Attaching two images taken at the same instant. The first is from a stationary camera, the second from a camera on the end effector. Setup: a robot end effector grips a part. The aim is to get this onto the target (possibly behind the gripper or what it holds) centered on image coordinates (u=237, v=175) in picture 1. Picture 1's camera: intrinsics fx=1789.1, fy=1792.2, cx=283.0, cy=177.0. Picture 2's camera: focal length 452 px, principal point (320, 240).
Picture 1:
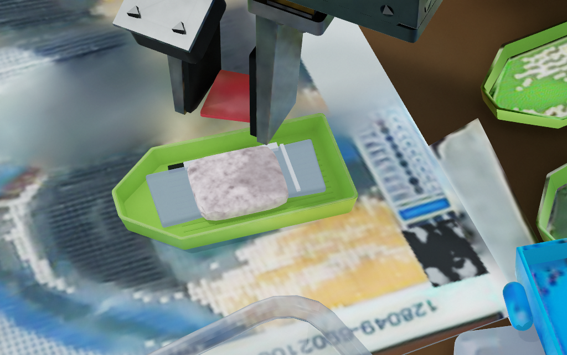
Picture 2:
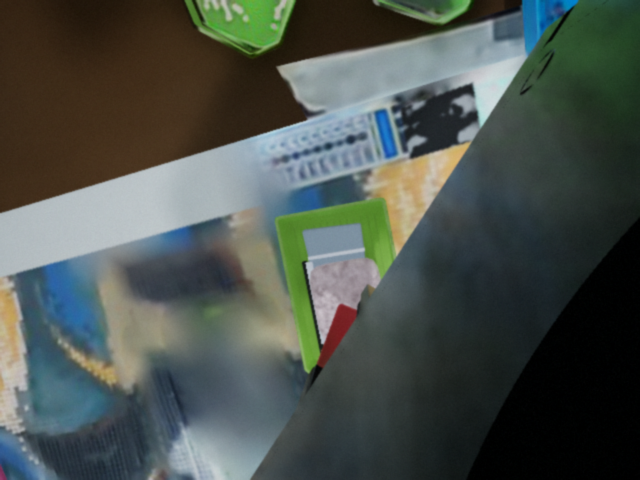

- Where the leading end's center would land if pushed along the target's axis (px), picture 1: (243, 191)
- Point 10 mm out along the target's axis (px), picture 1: (236, 158)
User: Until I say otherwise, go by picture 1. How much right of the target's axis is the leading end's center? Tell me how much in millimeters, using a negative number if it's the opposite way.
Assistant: 2.2
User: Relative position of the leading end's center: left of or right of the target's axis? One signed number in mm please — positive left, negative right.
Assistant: -2.2
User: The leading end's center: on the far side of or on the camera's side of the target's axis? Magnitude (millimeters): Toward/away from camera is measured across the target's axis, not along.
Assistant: Camera's side, 8.4 mm
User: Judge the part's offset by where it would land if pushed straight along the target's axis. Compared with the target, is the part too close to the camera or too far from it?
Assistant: Too close
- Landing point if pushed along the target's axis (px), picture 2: (367, 299)
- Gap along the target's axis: 50.0 mm
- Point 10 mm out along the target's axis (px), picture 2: (346, 311)
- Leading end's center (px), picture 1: (239, 100)
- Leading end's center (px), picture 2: (362, 347)
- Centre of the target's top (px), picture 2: (347, 303)
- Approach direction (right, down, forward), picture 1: [0.02, 0.67, 0.74]
